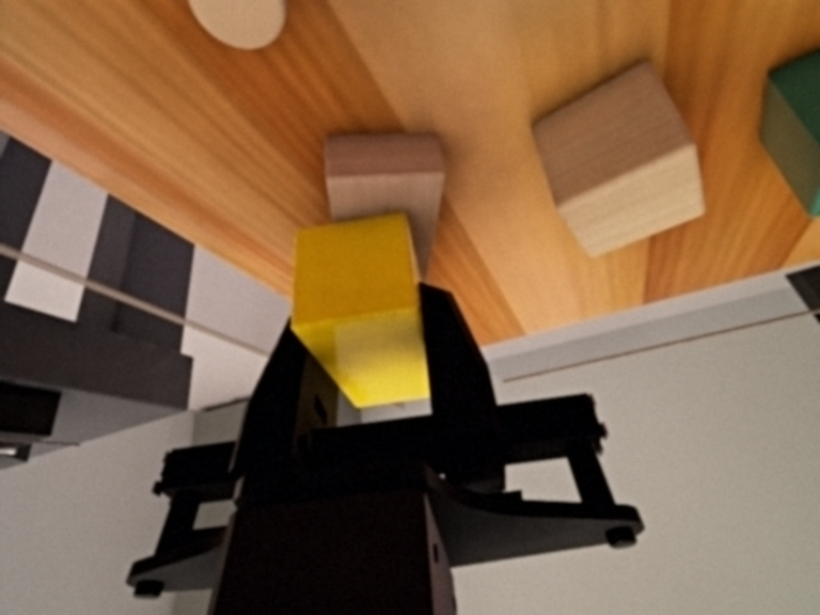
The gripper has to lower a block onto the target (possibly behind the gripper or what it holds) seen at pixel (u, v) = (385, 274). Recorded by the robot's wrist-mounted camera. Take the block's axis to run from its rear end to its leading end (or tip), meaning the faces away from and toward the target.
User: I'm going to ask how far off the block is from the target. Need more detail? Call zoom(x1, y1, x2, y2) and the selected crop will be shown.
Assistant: zoom(200, 110, 510, 420)
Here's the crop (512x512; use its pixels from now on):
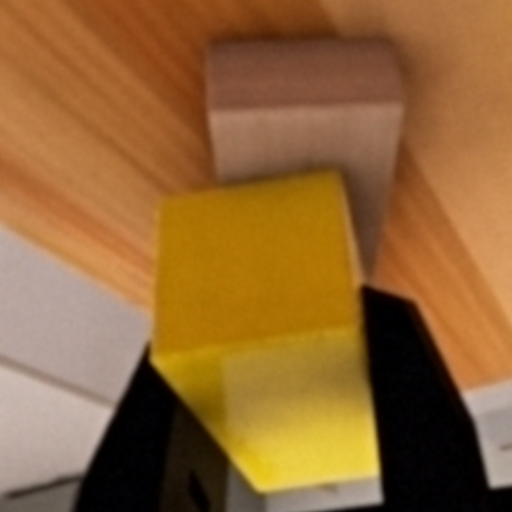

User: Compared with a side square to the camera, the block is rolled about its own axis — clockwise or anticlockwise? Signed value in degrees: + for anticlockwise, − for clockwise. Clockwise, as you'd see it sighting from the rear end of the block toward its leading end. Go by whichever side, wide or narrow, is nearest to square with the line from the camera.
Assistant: 10

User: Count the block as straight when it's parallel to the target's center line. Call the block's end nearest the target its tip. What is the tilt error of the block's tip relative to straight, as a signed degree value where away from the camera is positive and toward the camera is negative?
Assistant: +4°

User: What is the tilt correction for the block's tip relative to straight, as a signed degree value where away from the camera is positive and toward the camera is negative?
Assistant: -4°

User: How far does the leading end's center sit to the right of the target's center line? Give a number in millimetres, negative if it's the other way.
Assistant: -3.8

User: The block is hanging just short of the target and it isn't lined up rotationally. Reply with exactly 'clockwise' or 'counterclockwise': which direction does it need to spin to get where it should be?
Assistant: clockwise

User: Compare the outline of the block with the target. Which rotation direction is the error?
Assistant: Counterclockwise

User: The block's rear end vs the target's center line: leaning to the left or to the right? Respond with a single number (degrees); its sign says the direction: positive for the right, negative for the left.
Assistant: -1

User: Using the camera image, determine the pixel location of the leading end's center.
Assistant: x=287, y=285

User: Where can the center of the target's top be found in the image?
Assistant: x=305, y=272

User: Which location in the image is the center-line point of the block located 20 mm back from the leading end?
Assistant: x=293, y=377

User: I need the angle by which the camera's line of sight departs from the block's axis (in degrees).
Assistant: 56

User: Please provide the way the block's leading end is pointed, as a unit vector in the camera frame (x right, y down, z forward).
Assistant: [-0.10, -0.86, 0.51]

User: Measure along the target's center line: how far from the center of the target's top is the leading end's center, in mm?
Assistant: 2.9 mm

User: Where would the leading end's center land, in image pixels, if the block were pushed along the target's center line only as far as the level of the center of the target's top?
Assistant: x=286, y=273

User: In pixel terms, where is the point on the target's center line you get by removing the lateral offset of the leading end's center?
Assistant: x=306, y=285
